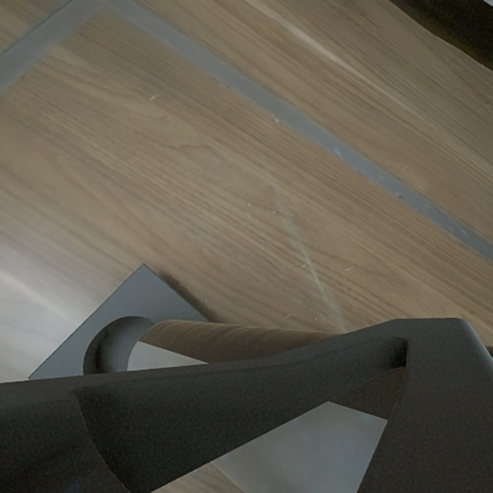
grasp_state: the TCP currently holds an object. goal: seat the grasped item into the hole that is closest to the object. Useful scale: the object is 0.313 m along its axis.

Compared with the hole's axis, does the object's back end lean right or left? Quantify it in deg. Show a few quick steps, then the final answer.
Leading end at (169, 362)
50 mm back along its center line: (210, 379)
If it were straight, that would be at (171, 375)
The difference has a component of 39.4 px right
At about 2.43 px/mm, that's 39.4 / 2.43 = 16.2 mm
Its back end leans asin(16.2 / 50) = 19° that way, so its leading end points left
Answer: Right, 19°
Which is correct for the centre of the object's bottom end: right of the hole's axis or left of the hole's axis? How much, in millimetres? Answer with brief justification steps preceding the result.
Leading end at (169, 362), hole at (129, 361)
Gap along the axis ≈ 7.0 mm
Pushed straight in, it lands at (169, 361)
Its miss has a component of 39.6 px right
Scale that way ≈ 1.84 px/mm
Offset = 39.6 / 1.84 = 21.5 mm
Answer: Right, 21.5 mm
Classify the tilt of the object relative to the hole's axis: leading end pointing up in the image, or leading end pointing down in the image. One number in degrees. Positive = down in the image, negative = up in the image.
-3
